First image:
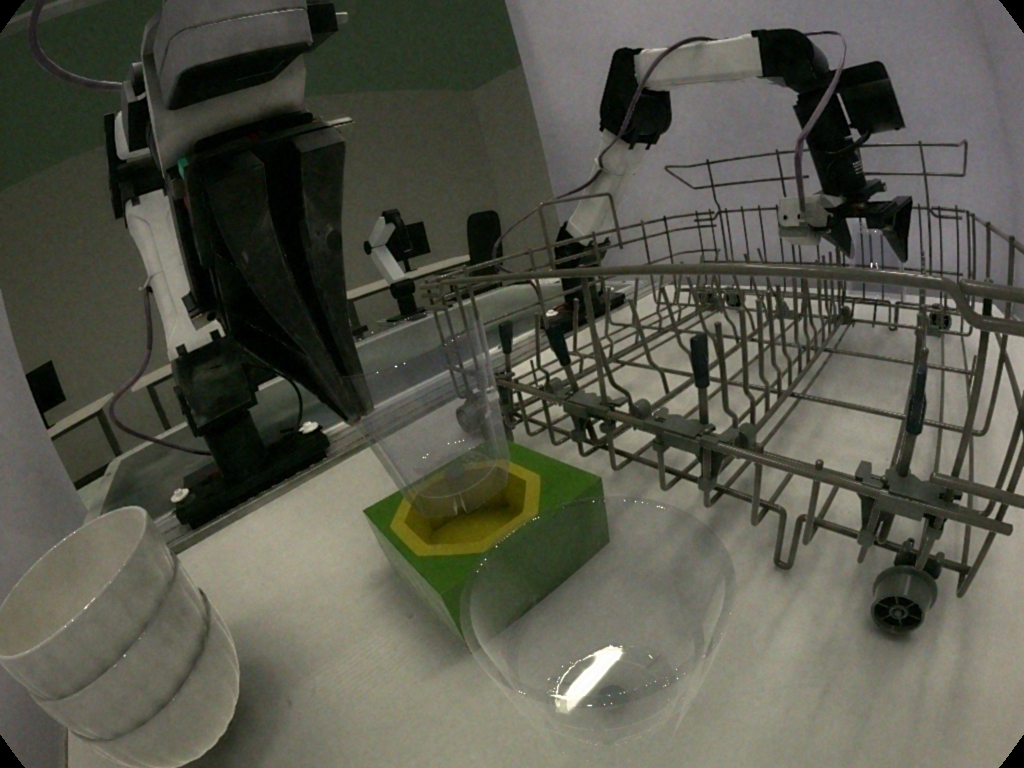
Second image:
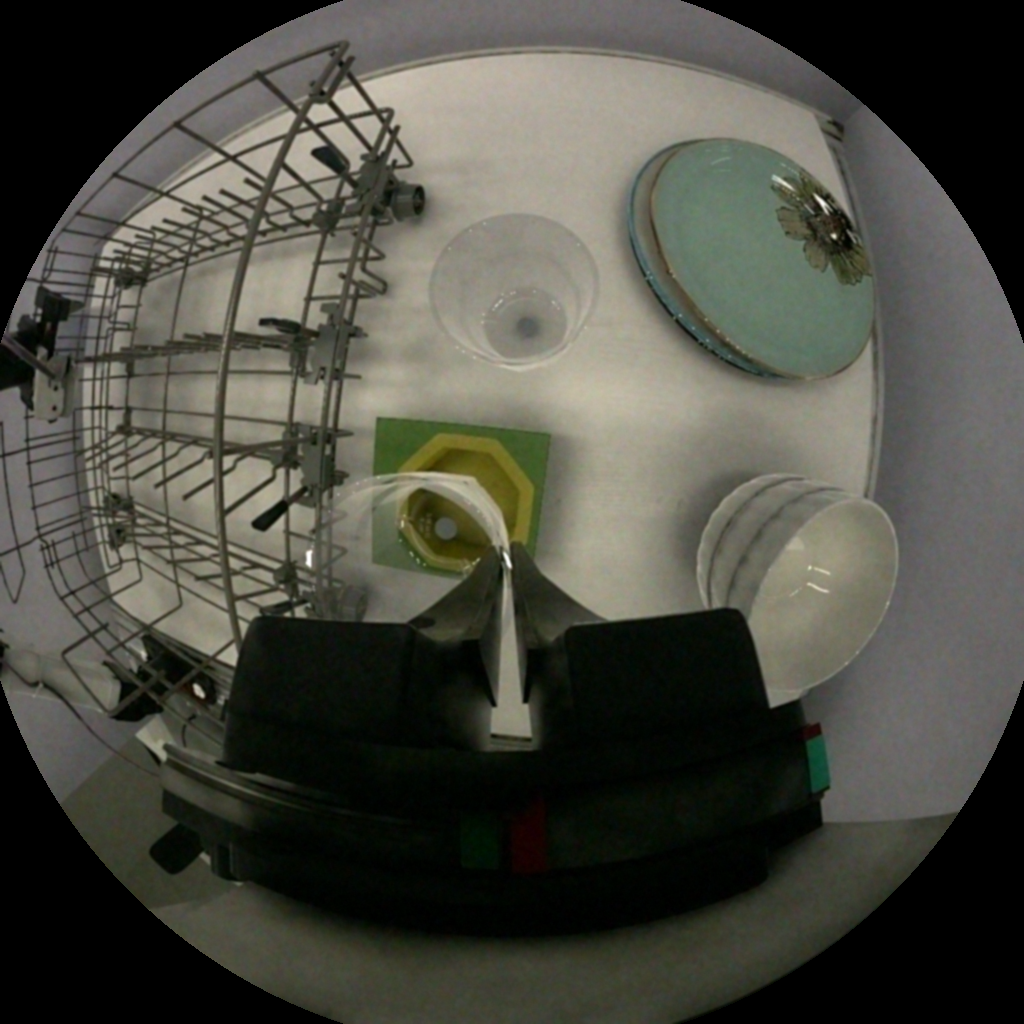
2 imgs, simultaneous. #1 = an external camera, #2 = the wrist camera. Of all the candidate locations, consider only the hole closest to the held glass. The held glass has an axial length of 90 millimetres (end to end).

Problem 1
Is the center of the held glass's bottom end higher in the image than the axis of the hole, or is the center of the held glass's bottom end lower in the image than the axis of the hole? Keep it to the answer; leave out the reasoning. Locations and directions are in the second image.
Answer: lower
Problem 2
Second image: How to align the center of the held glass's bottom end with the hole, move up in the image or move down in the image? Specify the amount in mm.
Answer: up, 10 mm
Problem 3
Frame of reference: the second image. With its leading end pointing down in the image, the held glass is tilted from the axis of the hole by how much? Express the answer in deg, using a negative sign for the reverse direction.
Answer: 1
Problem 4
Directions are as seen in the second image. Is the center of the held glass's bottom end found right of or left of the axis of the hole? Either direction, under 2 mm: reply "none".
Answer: left
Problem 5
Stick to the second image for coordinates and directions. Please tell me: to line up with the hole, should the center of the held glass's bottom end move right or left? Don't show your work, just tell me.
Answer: right
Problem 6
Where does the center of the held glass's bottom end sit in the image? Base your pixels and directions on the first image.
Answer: [458, 479]
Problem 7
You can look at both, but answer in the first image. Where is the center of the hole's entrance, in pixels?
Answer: [465, 502]
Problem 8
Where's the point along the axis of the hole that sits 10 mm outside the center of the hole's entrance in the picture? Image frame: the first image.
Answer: [460, 488]
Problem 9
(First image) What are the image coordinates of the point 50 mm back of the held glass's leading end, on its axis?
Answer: [427, 406]
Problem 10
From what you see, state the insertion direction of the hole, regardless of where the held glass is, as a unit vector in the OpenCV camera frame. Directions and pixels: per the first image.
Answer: [0.22, 0.91, 0.36]
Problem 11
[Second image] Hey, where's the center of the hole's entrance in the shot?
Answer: [460, 506]
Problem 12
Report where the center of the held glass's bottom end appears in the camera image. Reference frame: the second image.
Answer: [448, 525]
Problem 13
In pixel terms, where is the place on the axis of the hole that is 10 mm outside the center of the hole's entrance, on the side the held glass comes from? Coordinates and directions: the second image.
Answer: [456, 509]
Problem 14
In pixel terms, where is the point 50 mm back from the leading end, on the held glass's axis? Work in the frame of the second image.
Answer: [427, 553]
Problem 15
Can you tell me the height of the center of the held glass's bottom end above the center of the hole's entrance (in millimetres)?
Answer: 9 mm
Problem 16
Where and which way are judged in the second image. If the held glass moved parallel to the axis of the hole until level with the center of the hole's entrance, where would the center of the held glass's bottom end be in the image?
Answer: [452, 521]
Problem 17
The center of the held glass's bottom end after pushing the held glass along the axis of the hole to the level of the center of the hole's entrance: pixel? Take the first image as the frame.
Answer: [462, 491]
